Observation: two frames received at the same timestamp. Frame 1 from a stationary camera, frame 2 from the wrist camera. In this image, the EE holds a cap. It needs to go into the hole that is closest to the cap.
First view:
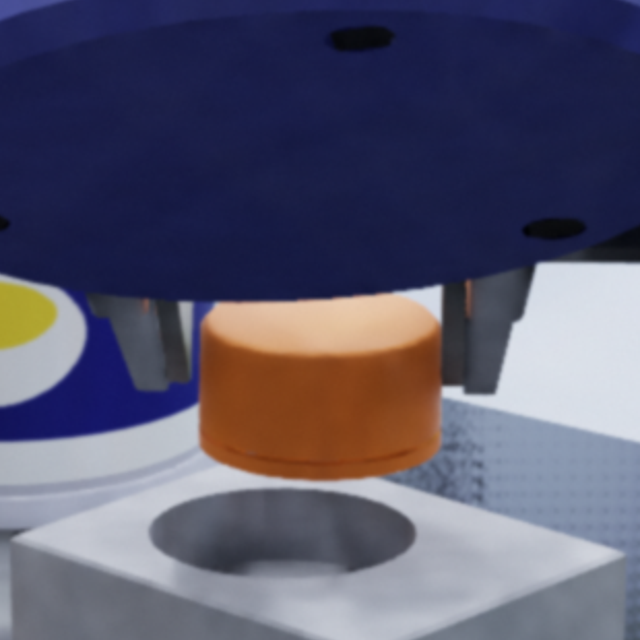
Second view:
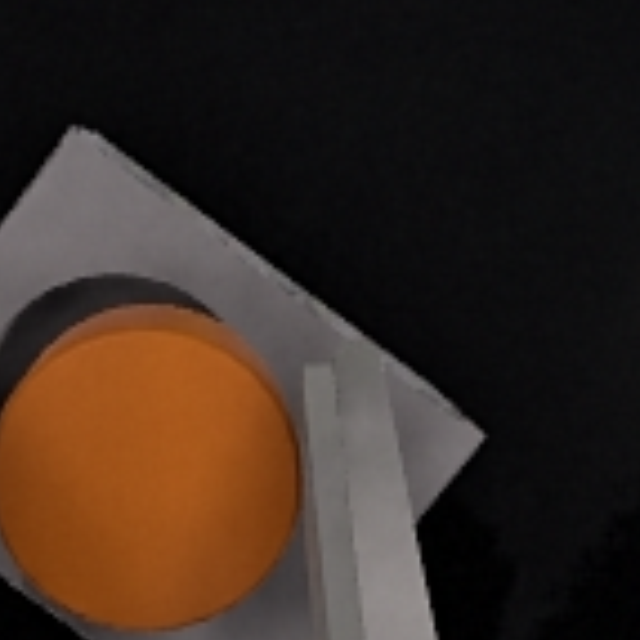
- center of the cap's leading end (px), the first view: x=319, y=444
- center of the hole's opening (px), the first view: x=282, y=531
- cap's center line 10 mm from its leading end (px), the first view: x=320, y=373
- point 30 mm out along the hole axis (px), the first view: x=283, y=319
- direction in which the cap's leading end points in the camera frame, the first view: [0.00, 0.94, 0.33]
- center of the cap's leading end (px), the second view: x=151, y=443
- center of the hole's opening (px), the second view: x=116, y=417
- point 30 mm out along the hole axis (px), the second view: x=94, y=479
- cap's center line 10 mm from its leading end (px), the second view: x=147, y=465
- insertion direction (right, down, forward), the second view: [0.04, -0.15, 0.99]
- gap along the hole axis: 12.8 mm
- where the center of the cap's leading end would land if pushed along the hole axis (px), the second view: x=155, y=420
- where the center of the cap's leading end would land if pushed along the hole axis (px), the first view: x=319, y=534

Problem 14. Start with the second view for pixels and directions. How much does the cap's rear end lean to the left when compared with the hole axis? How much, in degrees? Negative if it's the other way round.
-0.2

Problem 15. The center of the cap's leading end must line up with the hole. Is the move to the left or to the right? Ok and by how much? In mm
5.0 mm left

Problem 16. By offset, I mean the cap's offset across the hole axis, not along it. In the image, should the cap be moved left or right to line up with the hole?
Left
